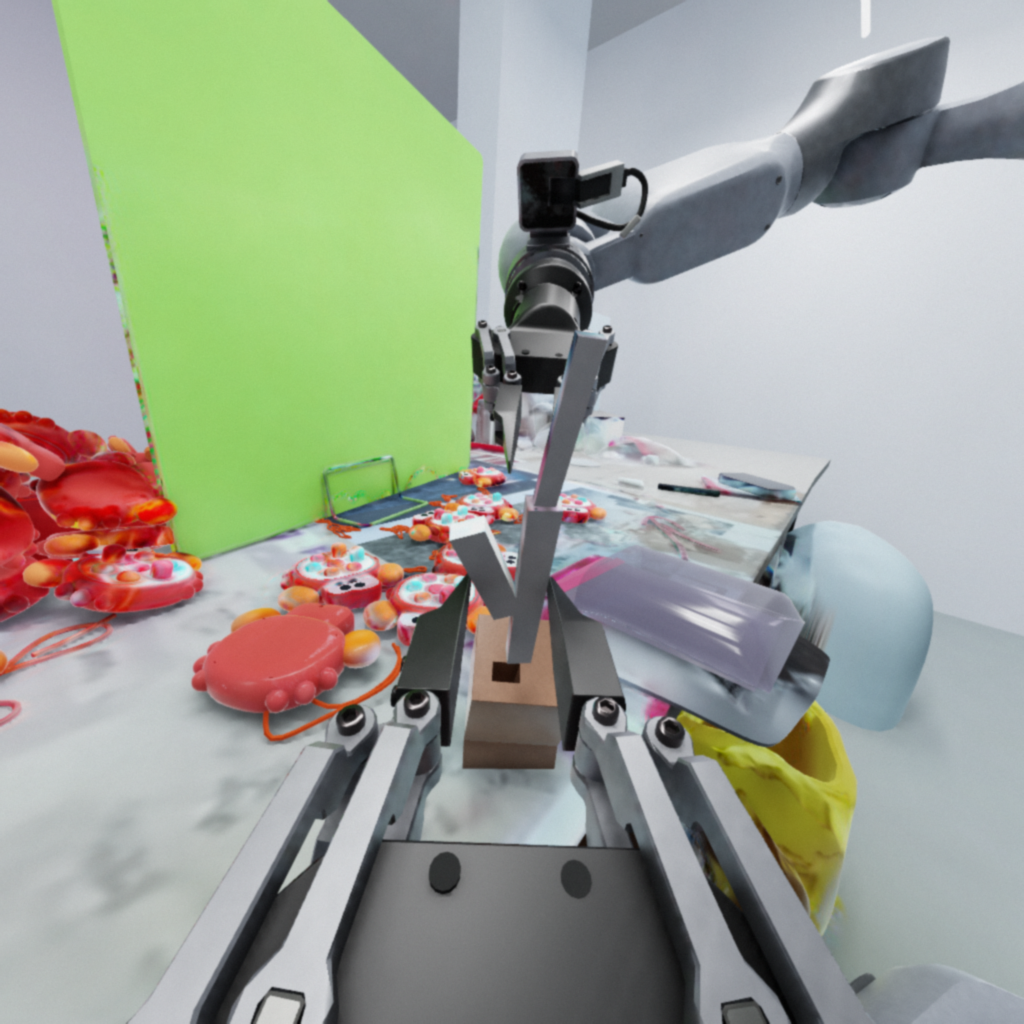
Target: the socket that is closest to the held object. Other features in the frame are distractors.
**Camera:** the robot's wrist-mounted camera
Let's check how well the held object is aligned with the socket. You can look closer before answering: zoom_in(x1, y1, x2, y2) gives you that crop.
zoom_in(460, 580, 570, 690)
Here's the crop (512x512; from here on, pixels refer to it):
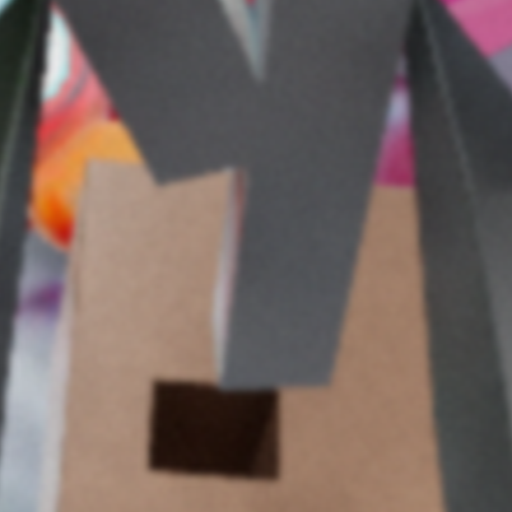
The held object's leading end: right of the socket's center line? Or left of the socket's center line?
right
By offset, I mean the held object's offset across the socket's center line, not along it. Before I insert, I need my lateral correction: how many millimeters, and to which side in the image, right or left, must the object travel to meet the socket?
3.1 mm, left
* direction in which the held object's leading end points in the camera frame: [-0.10, 0.75, 0.65]
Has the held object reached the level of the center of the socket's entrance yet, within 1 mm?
no
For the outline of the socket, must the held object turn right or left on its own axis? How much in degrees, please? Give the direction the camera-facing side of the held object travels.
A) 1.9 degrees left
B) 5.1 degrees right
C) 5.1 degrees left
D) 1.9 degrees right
C
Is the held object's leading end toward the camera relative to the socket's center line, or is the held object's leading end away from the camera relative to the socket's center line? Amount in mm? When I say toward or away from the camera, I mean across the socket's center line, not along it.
0.0 mm
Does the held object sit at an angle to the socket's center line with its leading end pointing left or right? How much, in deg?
3.1 degrees right
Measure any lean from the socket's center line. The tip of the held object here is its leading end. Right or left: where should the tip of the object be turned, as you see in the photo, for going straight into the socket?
left
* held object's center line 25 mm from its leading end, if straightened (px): [314, 212]
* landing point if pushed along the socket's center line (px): [242, 439]
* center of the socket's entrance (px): [215, 429]
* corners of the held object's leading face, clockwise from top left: [212, 316], [320, 313], [329, 387], [218, 390]
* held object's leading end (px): [270, 351]
